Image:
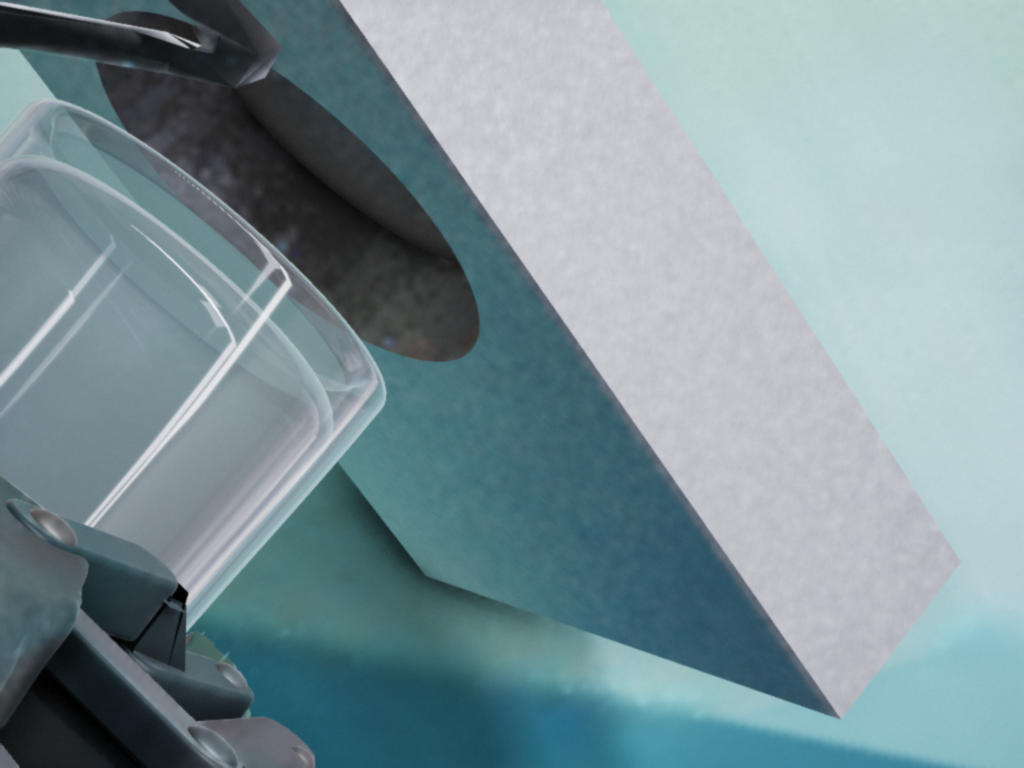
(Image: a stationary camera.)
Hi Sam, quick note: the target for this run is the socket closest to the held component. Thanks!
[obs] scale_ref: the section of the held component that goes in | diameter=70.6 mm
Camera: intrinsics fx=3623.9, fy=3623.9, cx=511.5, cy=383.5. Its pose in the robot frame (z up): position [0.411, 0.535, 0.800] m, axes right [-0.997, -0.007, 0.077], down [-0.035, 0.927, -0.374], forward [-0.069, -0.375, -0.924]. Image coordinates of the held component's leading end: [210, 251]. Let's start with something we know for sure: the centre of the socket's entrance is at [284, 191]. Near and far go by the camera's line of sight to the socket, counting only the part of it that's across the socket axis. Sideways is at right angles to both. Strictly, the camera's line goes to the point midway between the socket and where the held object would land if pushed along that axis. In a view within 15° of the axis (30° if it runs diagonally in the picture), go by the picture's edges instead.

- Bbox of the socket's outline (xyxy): [94, 11, 478, 361]
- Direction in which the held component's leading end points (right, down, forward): [0.62, -0.75, 0.22]
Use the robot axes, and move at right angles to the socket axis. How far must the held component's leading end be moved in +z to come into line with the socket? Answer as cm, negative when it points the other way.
2.23
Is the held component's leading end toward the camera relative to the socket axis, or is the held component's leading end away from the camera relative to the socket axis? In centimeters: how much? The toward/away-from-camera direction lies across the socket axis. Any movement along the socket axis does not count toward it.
2.37 cm away
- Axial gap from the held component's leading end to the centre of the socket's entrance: 0.66 cm
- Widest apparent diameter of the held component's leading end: 465 px
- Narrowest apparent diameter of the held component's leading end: 92 px
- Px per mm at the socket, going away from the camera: 2.3
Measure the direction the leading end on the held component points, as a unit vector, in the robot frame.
[-0.61, -0.78, 0.12]
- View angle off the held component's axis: 79°
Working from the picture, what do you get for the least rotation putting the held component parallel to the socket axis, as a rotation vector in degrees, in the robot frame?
[6, -4, 1]
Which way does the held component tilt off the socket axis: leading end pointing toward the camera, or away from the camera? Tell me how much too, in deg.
7° toward
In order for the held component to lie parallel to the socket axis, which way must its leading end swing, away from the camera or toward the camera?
Away
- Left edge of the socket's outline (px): [99, 26]
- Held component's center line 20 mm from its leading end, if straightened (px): [125, 346]
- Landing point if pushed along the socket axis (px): [237, 220]
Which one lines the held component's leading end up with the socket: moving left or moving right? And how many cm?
0.23 cm right
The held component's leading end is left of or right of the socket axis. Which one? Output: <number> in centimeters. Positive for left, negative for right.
0.23
